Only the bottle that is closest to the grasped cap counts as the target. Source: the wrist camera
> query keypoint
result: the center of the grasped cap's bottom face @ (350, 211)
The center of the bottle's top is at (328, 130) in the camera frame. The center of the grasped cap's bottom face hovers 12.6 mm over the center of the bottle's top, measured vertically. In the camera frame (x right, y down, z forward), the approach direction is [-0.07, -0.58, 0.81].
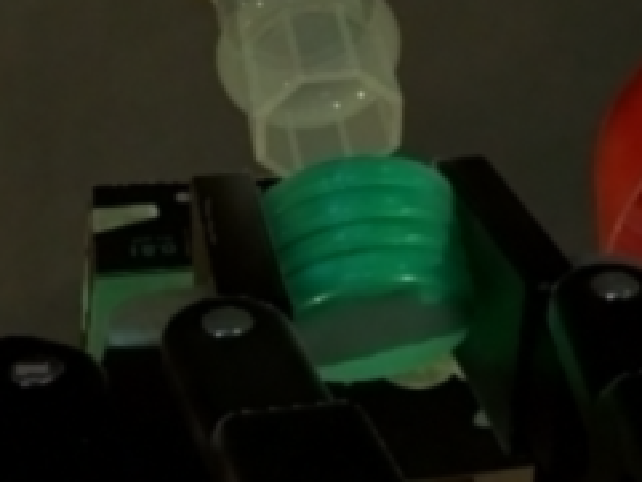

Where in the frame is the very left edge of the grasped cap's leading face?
(246, 231)
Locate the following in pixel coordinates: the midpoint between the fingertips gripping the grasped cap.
(341, 234)
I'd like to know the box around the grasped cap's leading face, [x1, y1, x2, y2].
[245, 151, 453, 264]
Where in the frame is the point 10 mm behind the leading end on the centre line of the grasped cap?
(362, 282)
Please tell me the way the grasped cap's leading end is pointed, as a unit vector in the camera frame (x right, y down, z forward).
[-0.08, -0.77, 0.64]
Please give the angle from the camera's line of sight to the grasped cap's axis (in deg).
59
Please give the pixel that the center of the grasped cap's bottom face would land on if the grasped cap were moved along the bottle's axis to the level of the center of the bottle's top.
(333, 144)
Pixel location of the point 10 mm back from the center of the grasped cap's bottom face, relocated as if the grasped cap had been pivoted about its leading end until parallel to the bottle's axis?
(364, 270)
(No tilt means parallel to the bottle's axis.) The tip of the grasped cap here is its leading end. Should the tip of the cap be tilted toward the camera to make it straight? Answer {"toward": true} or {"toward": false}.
{"toward": false}
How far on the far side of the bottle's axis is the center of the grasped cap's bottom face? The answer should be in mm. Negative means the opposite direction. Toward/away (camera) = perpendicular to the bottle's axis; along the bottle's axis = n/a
2.5
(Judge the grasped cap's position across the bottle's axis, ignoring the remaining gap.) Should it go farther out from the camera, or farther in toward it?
Farther in toward the camera, 2.5 mm.
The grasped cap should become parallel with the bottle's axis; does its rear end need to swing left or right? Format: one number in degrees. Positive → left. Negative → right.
-3
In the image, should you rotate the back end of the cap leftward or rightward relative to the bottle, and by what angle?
Rightward, 3°
